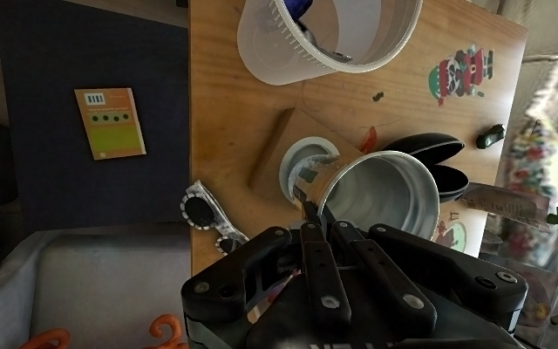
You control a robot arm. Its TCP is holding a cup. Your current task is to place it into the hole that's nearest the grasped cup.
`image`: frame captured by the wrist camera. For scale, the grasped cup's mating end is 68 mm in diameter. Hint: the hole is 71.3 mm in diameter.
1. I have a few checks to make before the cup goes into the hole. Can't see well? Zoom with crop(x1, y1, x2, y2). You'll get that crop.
crop(270, 60, 490, 280)
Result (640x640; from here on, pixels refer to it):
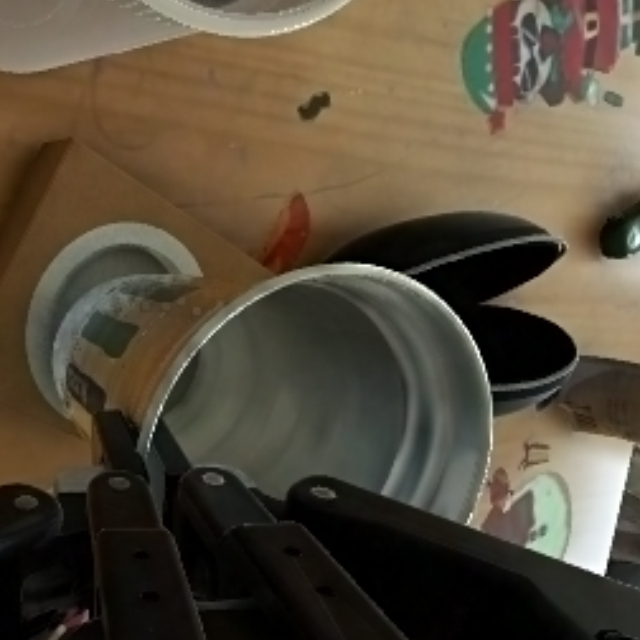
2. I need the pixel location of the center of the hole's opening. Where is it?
(123, 329)
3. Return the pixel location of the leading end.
(127, 355)
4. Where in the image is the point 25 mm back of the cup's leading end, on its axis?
(152, 369)
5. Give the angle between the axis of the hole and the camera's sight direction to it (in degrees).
32
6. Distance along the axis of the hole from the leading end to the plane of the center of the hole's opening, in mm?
6.6 mm
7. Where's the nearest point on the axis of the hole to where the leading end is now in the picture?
(131, 331)
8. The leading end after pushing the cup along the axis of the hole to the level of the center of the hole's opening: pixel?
(119, 352)
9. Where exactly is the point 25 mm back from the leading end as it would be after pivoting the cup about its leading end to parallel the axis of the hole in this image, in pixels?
(161, 369)
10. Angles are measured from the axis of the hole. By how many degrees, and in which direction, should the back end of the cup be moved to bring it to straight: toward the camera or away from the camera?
8°, away from the camera
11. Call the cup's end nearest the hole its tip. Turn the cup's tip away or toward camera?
toward
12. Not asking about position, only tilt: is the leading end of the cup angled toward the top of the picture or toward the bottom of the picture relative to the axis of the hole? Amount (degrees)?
3 deg up
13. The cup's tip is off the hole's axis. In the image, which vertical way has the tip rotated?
Up
